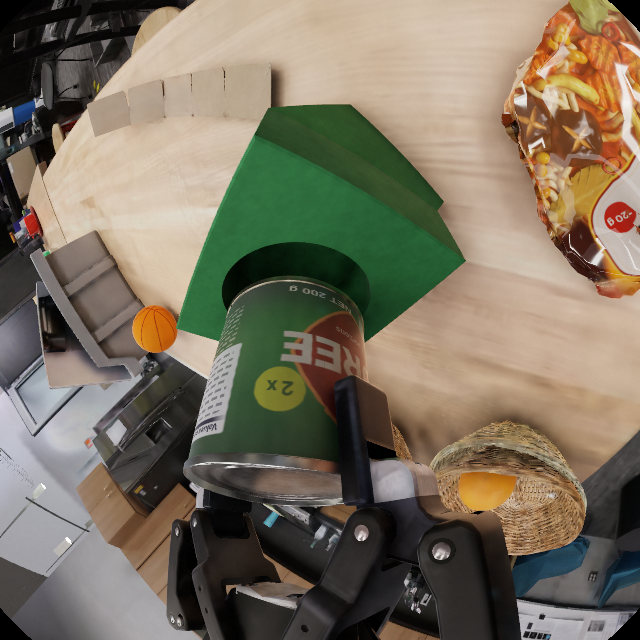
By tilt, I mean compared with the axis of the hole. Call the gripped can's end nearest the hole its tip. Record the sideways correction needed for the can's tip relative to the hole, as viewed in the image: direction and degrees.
Left, 4°
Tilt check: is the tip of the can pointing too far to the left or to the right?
right
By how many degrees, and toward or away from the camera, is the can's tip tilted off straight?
7 degrees, away from the camera.
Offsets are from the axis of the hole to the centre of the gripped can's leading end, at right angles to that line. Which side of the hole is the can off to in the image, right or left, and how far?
Left, 0.7 mm
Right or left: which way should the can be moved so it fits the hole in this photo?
right
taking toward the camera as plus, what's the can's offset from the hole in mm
-12.2 mm
